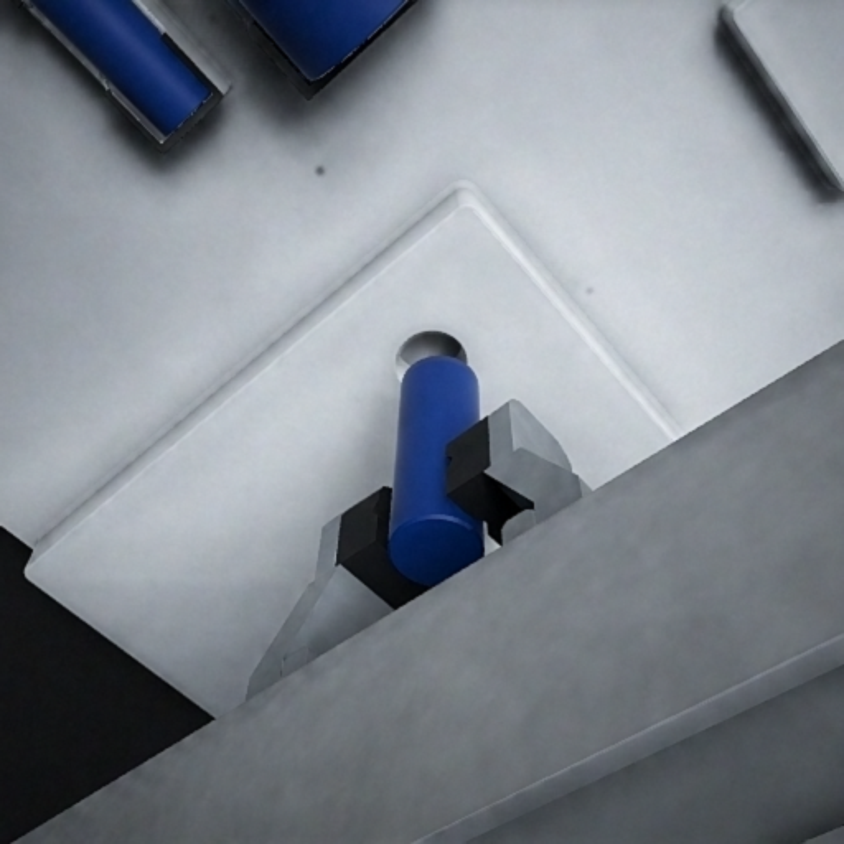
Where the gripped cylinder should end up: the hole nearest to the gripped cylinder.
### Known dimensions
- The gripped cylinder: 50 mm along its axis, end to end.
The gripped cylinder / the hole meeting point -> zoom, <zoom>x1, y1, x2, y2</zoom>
<zoom>280, 220, 670, 610</zoom>
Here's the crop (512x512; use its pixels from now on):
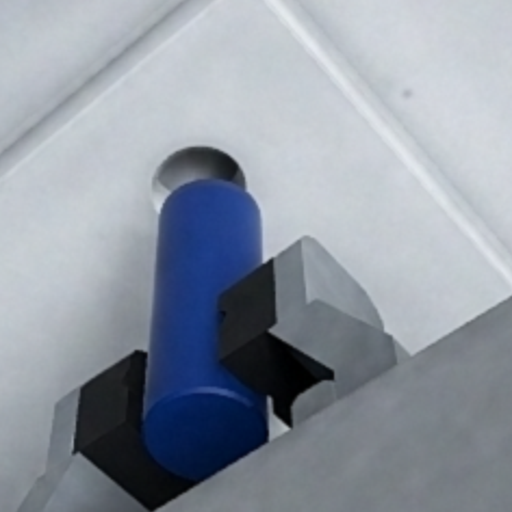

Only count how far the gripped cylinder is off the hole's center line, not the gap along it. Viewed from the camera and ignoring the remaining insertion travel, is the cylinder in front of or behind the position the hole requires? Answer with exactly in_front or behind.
in_front

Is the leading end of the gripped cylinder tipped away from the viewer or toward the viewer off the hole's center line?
Toward

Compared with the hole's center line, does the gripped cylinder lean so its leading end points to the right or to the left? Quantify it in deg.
4 degrees right

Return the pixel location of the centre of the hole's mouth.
(198, 190)

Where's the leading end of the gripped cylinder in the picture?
(210, 220)

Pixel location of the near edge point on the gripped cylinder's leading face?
(205, 177)

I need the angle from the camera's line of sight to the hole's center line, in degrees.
26

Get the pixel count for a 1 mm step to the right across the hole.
5.6

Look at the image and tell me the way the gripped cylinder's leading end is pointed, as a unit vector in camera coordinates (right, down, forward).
[0.03, -0.59, 0.81]

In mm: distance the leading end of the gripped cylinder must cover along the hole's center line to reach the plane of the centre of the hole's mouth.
27.4 mm

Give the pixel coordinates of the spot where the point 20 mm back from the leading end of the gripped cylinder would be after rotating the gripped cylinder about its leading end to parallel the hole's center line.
(217, 283)

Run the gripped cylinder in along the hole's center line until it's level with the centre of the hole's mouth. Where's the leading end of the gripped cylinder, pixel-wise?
(201, 149)
